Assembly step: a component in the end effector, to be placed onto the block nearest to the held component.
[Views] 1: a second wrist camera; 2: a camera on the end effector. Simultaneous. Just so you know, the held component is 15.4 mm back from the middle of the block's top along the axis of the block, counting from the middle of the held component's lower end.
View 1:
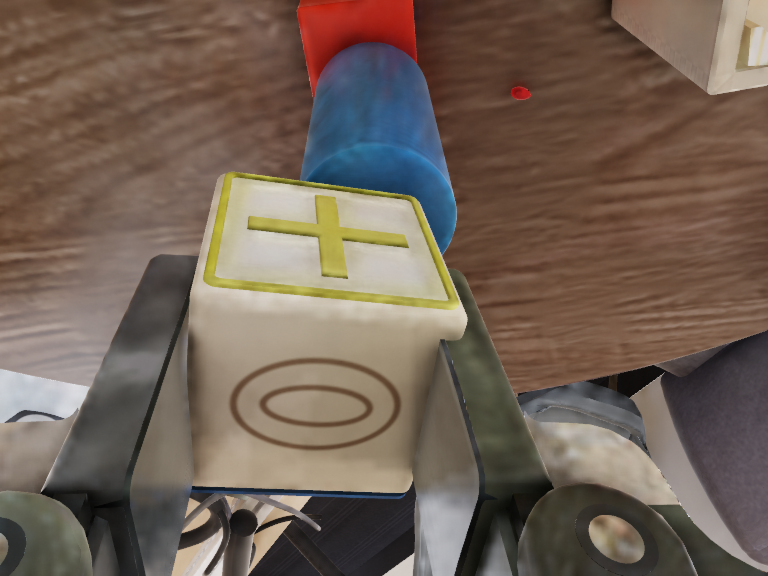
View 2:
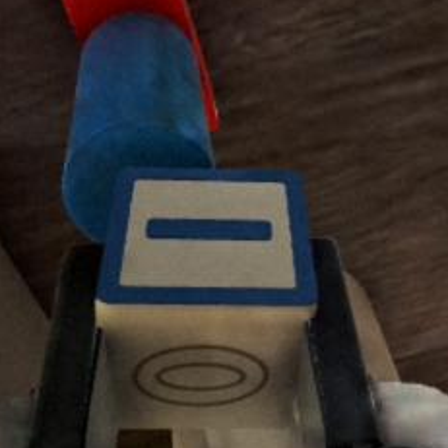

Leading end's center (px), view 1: (309, 270)
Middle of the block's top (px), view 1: (376, 224)
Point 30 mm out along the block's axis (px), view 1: (380, 340)
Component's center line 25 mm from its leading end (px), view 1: (309, 375)
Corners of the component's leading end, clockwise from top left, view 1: (219, 162), (422, 194), (380, 356), (207, 339)
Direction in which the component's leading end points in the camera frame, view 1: [-0.11, -0.53, 0.84]
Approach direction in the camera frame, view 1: [-0.03, -0.62, 0.78]
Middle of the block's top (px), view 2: (140, 193)
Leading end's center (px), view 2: (204, 237)
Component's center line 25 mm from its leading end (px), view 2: (206, 352)
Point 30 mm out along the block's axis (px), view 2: (142, 297)
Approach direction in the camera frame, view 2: [-0.10, -0.54, 0.83]
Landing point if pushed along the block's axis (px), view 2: (198, 189)
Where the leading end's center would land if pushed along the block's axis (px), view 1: (315, 218)
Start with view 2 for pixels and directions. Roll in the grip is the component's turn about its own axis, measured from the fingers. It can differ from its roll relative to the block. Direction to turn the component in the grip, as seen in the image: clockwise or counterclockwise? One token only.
counterclockwise
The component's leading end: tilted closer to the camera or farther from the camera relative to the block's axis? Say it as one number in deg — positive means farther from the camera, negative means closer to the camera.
-7
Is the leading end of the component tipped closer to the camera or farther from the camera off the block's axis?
Closer
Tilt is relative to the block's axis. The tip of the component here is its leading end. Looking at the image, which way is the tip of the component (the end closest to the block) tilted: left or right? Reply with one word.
right
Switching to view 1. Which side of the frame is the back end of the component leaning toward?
Right
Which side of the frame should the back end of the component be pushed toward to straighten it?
Left
